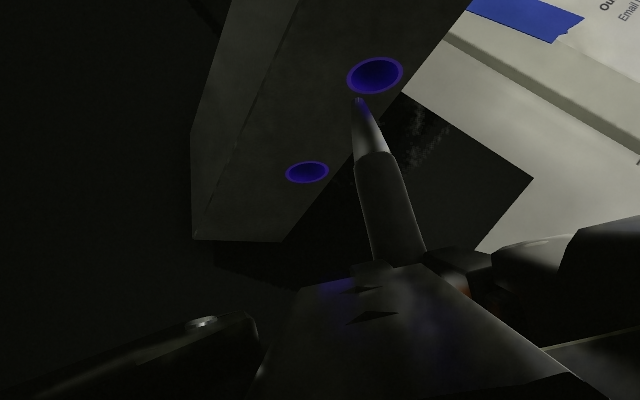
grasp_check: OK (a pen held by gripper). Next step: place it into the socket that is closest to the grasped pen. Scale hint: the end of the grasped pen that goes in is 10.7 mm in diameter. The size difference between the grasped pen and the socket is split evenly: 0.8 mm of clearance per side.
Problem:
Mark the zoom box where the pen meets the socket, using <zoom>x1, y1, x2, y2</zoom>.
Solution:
<zoom>230, 20, 480, 270</zoom>
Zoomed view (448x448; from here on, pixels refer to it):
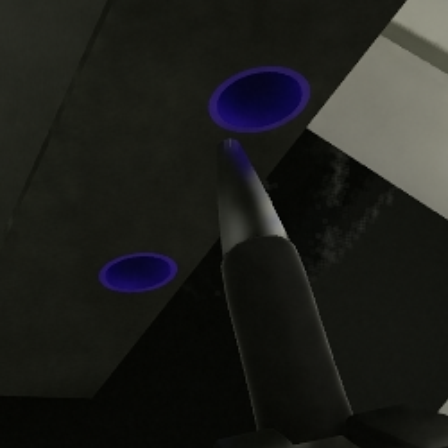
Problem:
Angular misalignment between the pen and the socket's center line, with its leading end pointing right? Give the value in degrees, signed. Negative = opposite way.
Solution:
-3.9
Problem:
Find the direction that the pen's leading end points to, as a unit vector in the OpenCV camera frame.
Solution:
[-0.17, -0.84, 0.51]
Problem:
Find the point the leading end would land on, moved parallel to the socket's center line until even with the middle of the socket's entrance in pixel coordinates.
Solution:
(220, 109)
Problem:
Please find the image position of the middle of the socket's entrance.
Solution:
(259, 101)
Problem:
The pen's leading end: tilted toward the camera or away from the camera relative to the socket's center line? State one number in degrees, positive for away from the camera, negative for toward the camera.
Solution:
4.3
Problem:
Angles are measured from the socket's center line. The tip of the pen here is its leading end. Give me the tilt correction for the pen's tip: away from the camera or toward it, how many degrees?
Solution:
Toward the camera, 4.3°
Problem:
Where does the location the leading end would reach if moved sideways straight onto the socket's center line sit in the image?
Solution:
(267, 138)
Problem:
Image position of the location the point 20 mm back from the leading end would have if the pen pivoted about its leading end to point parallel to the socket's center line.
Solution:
(251, 271)
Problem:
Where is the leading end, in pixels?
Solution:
(227, 147)
